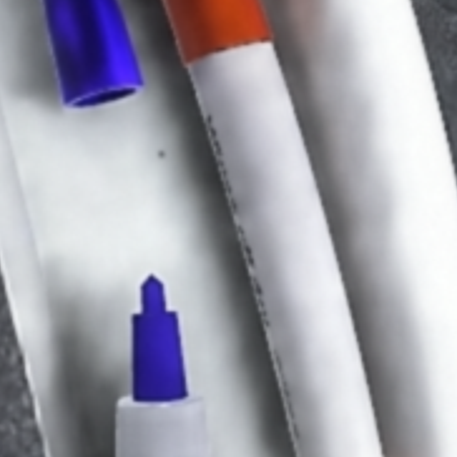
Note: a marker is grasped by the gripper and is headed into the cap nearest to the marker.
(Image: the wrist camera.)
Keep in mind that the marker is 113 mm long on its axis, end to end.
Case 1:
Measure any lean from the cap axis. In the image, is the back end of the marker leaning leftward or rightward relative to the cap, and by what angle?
Leftward, 8.6°
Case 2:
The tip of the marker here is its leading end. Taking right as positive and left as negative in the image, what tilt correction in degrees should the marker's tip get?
-8.6°
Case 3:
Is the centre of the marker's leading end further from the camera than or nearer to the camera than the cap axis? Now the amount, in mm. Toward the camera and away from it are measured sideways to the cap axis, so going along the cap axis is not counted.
Hard to tell from this view: probably between 16.0 mm nearer and 3.0 mm nearer. A closer look or another angle would help.
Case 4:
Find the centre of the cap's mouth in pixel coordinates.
[104, 97]
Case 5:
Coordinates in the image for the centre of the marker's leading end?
[151, 273]
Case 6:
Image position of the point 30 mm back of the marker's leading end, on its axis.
[162, 441]
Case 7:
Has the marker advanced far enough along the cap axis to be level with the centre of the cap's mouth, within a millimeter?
no
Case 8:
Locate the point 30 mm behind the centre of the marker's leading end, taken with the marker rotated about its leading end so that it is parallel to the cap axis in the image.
[187, 437]
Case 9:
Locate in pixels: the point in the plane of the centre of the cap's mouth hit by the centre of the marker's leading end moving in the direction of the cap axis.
[106, 90]
